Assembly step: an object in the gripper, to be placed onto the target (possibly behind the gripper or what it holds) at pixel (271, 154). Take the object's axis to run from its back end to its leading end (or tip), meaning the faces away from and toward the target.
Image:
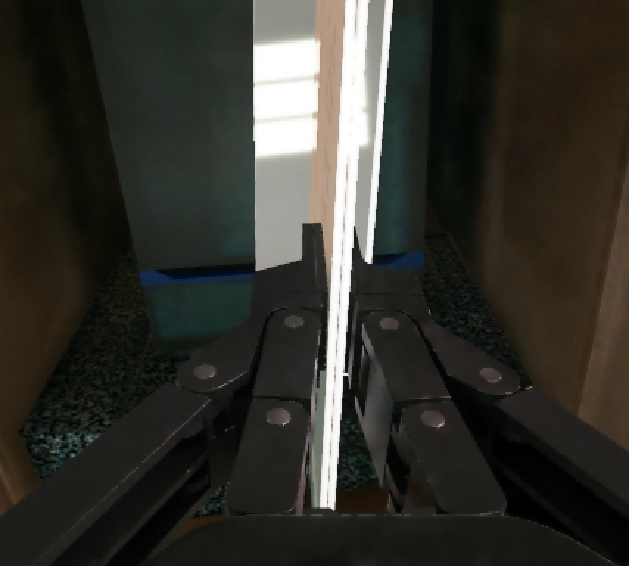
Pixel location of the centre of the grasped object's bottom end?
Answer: (318, 136)
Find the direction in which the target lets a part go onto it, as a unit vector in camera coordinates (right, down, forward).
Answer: [0.00, -0.48, 0.88]
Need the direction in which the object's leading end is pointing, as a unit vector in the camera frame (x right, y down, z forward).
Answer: [0.01, -0.45, 0.90]
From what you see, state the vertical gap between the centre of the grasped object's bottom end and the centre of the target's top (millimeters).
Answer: 80.3
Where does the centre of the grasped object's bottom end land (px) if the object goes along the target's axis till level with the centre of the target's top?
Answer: (312, 91)
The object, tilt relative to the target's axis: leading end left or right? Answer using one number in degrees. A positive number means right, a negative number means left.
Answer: 0
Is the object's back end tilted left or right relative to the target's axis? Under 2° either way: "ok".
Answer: ok
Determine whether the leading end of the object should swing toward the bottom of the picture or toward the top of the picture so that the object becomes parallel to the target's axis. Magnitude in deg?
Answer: 2° up
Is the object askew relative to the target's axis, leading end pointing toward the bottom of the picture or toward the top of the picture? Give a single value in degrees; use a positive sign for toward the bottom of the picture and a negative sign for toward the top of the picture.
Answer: 2
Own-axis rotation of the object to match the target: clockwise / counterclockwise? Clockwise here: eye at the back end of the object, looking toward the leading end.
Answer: counterclockwise
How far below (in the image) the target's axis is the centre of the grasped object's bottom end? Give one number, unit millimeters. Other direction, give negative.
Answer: -30.8
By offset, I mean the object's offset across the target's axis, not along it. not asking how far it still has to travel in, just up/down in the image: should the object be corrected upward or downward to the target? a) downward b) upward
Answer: a
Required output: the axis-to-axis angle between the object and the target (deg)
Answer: 2
